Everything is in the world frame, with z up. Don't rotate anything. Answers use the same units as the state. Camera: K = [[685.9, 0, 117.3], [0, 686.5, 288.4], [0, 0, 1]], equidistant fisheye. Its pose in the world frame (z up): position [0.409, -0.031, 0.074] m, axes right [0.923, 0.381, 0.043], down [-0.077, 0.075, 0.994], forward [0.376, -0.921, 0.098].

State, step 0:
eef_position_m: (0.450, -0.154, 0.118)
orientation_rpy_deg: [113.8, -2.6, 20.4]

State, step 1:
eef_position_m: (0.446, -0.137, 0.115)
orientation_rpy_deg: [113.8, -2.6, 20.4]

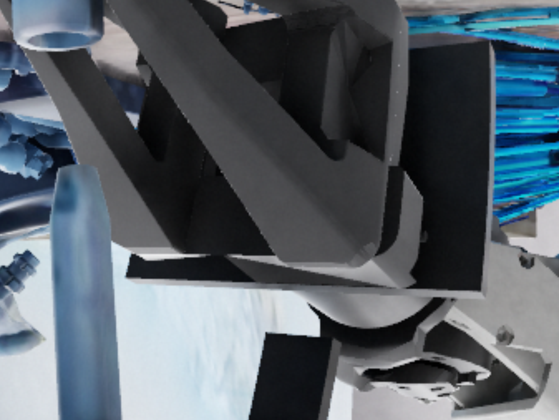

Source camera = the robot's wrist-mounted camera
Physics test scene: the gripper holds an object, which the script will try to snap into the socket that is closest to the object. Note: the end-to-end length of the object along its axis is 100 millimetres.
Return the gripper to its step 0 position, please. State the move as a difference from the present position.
(0.004, -0.017, 0.003)
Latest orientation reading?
[113.8, -2.6, 20.4]
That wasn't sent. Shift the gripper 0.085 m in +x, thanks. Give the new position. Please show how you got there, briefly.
Now at (0.446, -0.137, 0.115)
Move by (0.085, 0.000, 0.000)
x: 0.446 + 0.085 = 0.531
y: -0.137 + 0.000 = -0.137
z: 0.115 + 0.000 = 0.115
So: (0.531, -0.137, 0.115)
